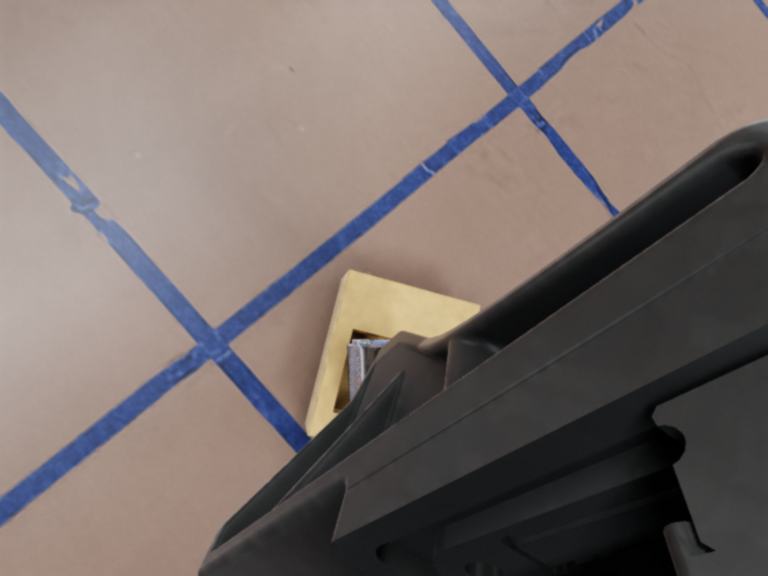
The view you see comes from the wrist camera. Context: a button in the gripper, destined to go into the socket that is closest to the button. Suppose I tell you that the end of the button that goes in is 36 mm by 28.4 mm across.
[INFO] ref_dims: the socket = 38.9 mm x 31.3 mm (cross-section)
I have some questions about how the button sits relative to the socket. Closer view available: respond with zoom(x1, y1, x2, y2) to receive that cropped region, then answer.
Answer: zoom(290, 270, 460, 440)
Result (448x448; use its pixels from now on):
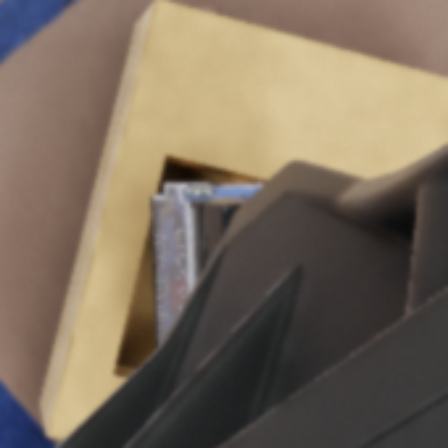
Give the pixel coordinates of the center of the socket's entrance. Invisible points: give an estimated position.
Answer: [225, 282]
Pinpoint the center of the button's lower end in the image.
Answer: [232, 281]
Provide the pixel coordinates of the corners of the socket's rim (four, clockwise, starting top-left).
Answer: [166, 155], [329, 195], [284, 410], [112, 375]
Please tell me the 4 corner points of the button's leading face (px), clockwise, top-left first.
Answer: [149, 187], [302, 179], [311, 372], [156, 391]
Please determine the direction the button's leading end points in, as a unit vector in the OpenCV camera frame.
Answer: [-0.34, 0.10, 0.94]
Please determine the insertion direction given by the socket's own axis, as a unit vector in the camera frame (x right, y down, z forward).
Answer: [-0.22, 0.13, 0.97]
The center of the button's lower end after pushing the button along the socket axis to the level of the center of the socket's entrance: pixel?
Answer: [225, 279]
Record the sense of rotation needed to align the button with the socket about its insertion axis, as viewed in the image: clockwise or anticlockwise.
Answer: clockwise
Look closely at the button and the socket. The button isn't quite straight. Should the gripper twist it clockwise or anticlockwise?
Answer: clockwise
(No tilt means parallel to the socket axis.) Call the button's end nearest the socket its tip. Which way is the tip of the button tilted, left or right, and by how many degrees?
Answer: Left, 7 degrees
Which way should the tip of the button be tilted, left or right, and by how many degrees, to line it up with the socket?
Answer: Right, 7 degrees
